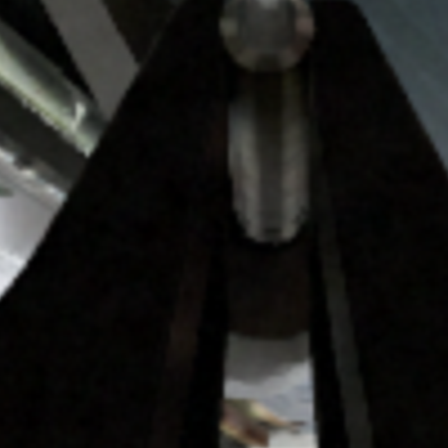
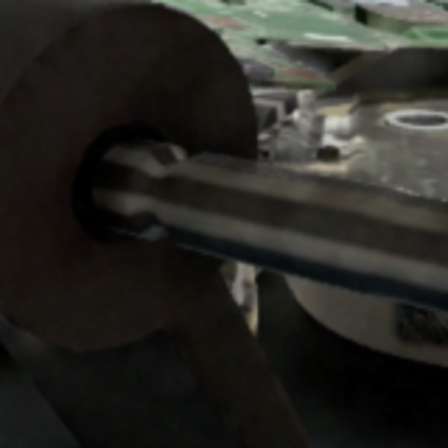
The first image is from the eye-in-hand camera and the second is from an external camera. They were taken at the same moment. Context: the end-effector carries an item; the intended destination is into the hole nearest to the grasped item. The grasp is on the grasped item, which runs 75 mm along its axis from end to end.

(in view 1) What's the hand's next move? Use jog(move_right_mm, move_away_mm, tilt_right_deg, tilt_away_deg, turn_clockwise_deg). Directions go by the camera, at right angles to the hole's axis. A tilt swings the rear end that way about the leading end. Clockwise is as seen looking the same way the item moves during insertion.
jog(-0.7, 0.1, 3, 5, 0)
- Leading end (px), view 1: (271, 210)
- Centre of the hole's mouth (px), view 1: (265, 209)
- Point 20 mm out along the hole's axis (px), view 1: (277, 154)
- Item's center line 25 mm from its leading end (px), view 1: (269, 157)
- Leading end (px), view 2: (121, 183)
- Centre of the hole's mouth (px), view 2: (124, 184)
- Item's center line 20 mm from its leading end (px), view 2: (307, 225)
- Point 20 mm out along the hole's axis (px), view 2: (294, 248)
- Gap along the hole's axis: 0 mm
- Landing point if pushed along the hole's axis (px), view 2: (117, 182)
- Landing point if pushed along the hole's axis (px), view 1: (271, 211)
